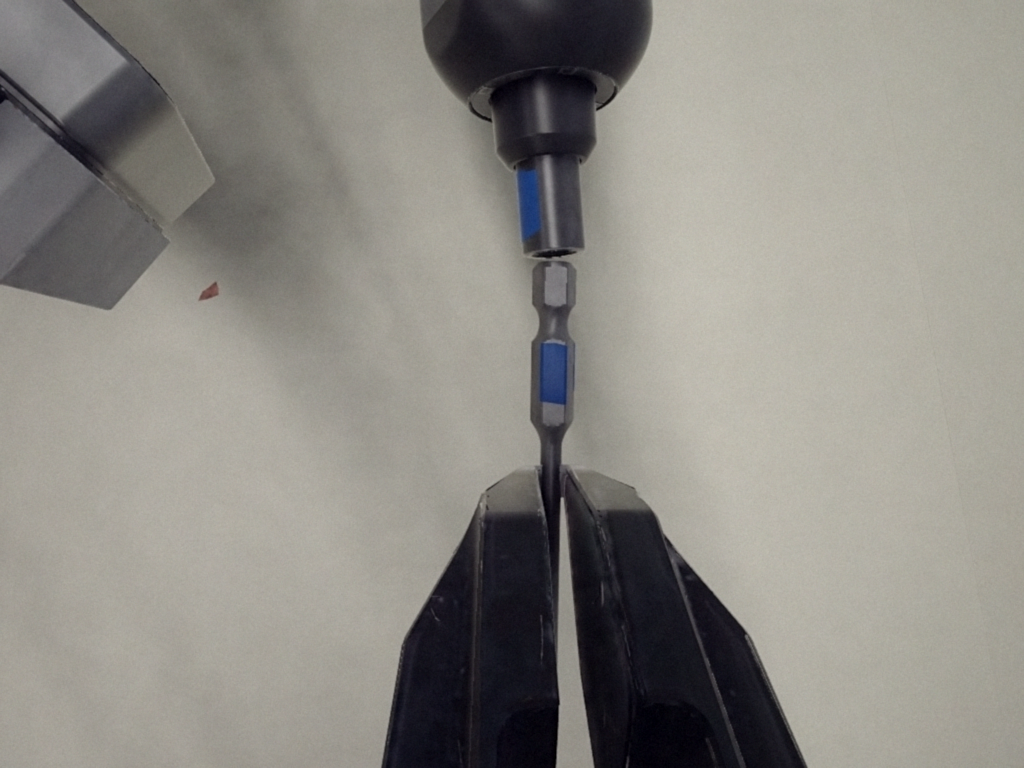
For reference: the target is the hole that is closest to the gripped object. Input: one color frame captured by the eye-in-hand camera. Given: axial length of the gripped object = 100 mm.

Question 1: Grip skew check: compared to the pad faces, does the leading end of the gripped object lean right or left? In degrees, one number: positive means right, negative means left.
1

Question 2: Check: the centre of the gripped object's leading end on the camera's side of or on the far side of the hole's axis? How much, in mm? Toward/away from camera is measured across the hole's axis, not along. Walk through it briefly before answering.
Leading end at (554, 262), hole at (554, 254)
Gap along the axis ≈ 1.5 mm
Pushed straight in, it lands at (553, 252)
Its miss has a component of 1.5 px towards the camera
Scale that way ≈ 0.83 px/mm
Offset = 1.5 / 0.83 = 1.8 mm
Answer: 1.8 mm to the camera's side

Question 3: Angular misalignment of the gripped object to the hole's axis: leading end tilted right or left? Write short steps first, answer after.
Leading end at (554, 262)
30 mm back along its center line: (551, 448)
If it were straight, that would be at (568, 447)
The difference has a component of 17.1 px left
At about 6.14 px/mm, that's 17.1 / 6.14 = 2.8 mm
Its tail end leans asin(2.8 / 30) = 5° that way, so its leading end points right
Answer: right
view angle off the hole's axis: 83°
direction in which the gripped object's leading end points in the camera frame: [0.01, -1.00, -0.07]
